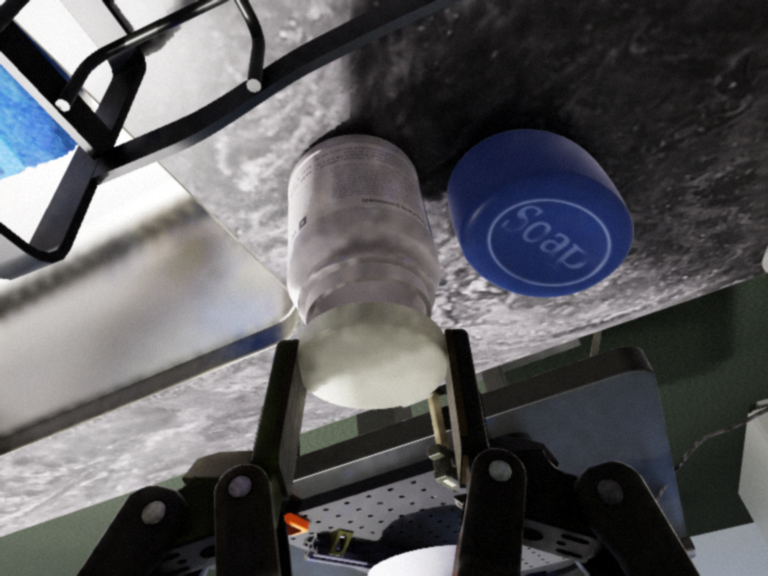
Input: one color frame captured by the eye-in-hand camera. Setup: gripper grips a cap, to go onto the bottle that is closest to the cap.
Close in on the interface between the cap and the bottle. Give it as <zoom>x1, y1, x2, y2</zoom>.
<zoom>230, 220, 440, 430</zoom>
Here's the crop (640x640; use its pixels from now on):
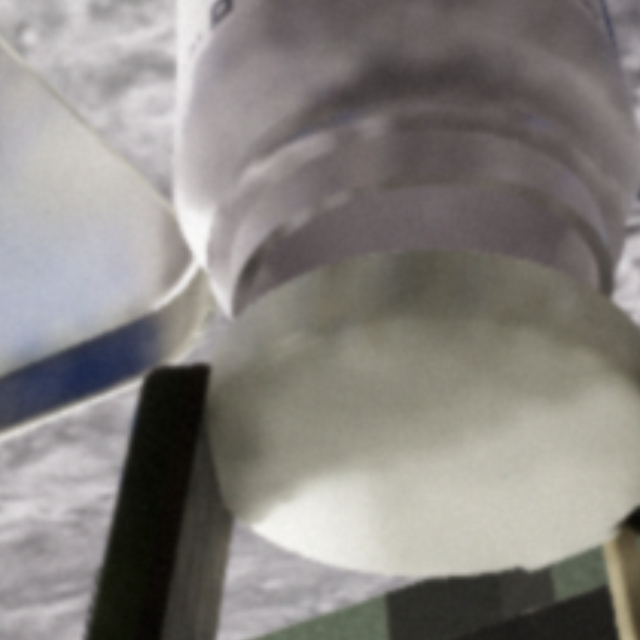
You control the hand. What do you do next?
Tilt the cap's tail end 5° right, pivoting on its leading end. Shift the cap 5 mm towards the camera. Then slide it straight on.
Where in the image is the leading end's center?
(433, 395)
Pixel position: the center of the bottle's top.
(425, 305)
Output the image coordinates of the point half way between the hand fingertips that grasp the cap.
(435, 398)
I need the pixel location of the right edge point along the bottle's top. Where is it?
(616, 283)
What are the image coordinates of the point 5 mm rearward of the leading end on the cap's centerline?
(433, 438)
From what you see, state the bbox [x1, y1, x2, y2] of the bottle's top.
[231, 173, 614, 416]
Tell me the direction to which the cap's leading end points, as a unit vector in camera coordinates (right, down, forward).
[-0.02, -0.74, 0.68]
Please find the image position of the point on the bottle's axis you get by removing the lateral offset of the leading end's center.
(432, 367)
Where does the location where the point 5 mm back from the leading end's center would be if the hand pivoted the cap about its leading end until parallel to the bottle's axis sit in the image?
(438, 438)
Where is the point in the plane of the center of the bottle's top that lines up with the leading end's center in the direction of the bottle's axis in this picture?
(426, 334)
